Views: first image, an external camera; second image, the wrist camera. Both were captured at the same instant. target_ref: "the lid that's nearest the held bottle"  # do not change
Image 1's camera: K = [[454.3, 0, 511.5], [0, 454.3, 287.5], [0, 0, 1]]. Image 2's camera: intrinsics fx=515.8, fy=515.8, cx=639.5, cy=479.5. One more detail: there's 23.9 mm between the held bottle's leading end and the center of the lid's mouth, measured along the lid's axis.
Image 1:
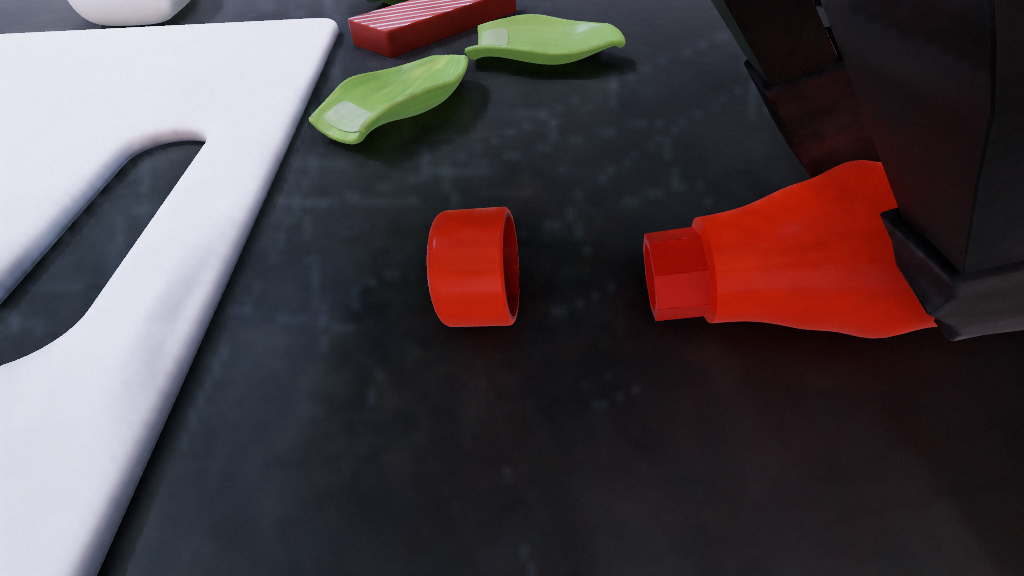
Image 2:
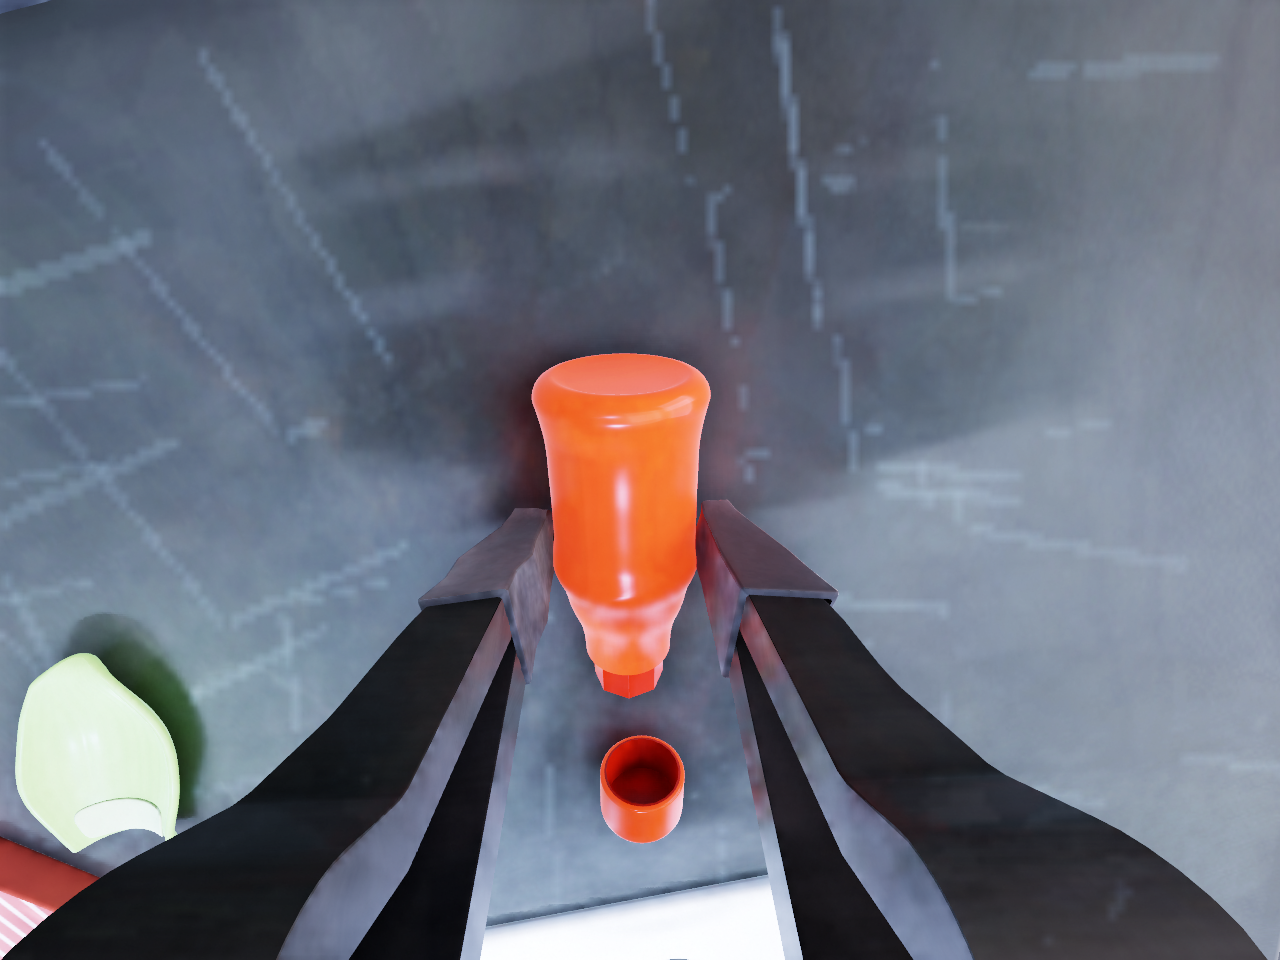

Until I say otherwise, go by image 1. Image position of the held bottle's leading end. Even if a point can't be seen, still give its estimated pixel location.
[649, 277]

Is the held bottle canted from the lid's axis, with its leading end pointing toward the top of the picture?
No

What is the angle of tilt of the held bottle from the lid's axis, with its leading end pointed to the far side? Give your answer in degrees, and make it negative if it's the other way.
3

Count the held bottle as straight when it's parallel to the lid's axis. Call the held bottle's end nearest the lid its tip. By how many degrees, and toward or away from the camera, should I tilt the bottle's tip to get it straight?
3 degrees, toward the camera.

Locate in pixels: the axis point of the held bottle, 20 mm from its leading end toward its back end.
[769, 261]

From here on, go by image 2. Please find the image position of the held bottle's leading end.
[629, 669]

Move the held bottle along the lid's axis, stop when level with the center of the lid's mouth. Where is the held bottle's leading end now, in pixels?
[628, 743]

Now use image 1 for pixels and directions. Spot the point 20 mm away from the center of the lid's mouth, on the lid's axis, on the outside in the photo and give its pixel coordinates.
[631, 260]

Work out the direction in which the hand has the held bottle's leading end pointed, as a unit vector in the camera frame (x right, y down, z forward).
[-0.97, 0.13, 0.20]

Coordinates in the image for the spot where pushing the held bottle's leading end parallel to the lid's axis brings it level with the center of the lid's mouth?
[518, 282]

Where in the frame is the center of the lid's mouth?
[511, 266]

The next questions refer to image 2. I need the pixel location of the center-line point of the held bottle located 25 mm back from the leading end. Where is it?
[626, 587]

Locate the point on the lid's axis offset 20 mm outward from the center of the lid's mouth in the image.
[643, 706]

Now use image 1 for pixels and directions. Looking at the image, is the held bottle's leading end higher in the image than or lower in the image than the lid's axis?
Lower

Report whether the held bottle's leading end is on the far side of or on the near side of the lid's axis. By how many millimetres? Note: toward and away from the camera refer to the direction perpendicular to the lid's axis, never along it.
7 mm to the far side

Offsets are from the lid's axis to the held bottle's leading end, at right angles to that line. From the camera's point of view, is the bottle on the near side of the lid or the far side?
The far side.

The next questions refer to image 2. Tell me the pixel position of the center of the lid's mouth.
[642, 769]

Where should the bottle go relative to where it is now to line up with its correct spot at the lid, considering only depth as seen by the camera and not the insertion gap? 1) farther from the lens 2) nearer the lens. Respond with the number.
2

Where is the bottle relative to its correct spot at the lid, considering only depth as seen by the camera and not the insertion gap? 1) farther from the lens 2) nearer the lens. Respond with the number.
1

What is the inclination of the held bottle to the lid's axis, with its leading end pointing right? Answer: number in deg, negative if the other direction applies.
1
